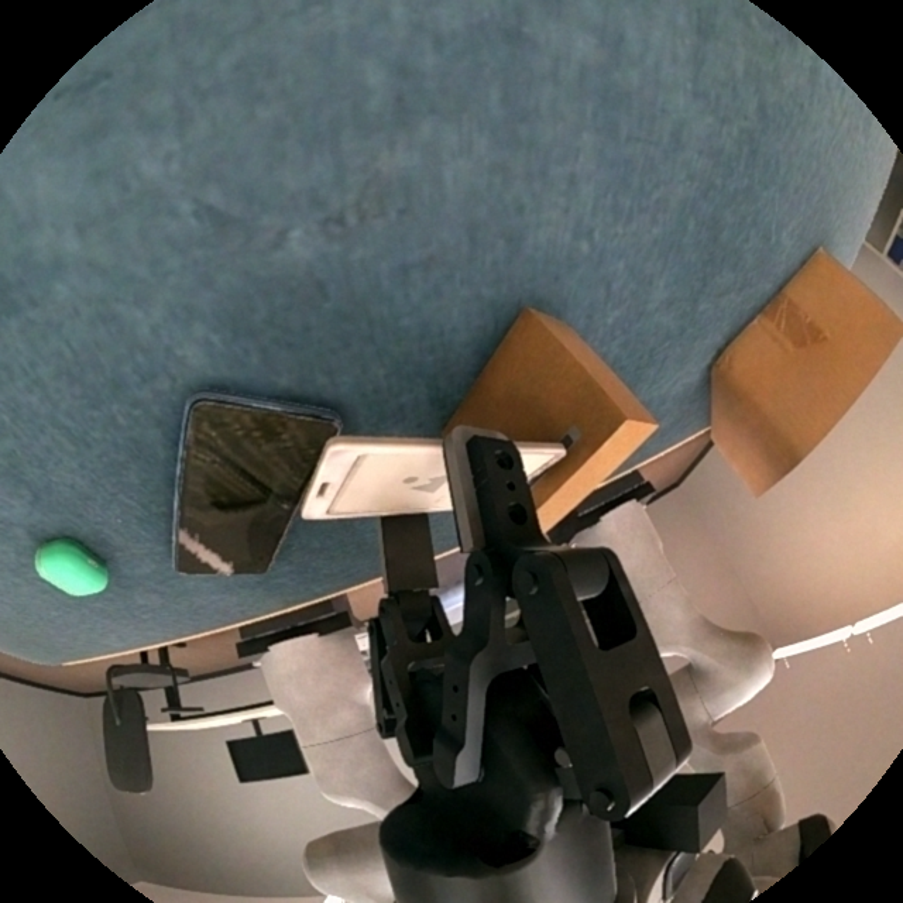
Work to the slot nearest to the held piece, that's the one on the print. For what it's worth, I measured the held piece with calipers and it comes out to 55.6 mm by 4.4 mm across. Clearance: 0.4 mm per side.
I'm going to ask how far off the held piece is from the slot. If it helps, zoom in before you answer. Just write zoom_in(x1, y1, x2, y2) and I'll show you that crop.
zoom_in(320, 280, 690, 650)
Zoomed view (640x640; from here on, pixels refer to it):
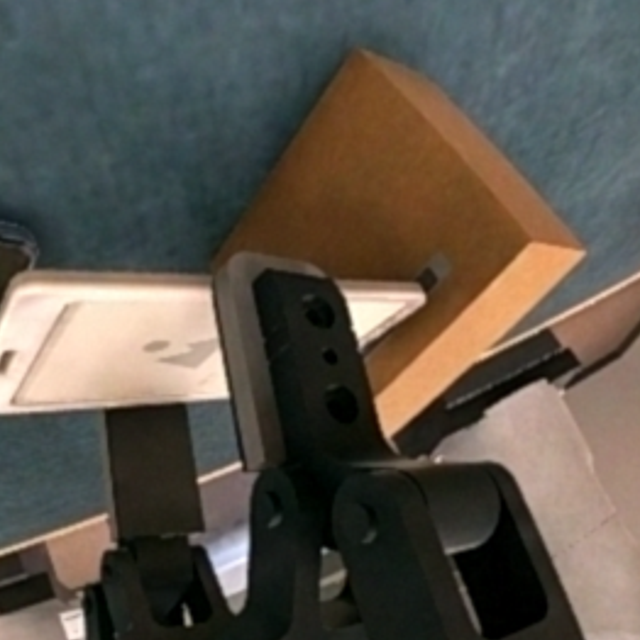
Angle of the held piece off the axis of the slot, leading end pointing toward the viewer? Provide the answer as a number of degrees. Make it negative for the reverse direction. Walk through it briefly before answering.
If it were straight, the held piece would be seen about 41° from end-on
It's seen about 46° from end-on
Its back end leans 46 - 41 = 5° away from the viewer, so its leading end points toward the viewer
So: 5
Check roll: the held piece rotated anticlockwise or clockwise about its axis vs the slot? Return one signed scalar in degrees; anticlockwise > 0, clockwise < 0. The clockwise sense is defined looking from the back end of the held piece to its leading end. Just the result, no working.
-12
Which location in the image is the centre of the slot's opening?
(366, 344)
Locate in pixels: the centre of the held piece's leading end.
(356, 343)
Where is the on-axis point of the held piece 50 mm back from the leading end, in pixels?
(187, 350)
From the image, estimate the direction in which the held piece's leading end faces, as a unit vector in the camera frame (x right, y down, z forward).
[0.84, 0.01, 0.54]
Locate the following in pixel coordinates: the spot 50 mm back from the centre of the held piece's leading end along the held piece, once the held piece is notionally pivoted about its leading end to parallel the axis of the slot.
(196, 351)
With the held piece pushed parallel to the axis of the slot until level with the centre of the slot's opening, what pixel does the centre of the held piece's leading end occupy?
(364, 342)
